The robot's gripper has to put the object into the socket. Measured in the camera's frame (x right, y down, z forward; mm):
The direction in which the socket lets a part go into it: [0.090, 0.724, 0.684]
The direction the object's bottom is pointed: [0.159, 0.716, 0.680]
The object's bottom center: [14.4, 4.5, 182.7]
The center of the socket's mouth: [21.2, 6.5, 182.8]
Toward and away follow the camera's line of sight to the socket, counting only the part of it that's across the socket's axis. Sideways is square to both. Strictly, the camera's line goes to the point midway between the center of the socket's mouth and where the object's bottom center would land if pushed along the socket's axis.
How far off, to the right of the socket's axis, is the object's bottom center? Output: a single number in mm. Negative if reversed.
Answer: -6.7

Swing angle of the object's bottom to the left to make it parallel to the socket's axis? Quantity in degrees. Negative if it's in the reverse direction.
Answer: +4

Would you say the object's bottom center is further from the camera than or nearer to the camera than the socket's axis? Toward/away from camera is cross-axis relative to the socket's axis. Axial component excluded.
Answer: Further
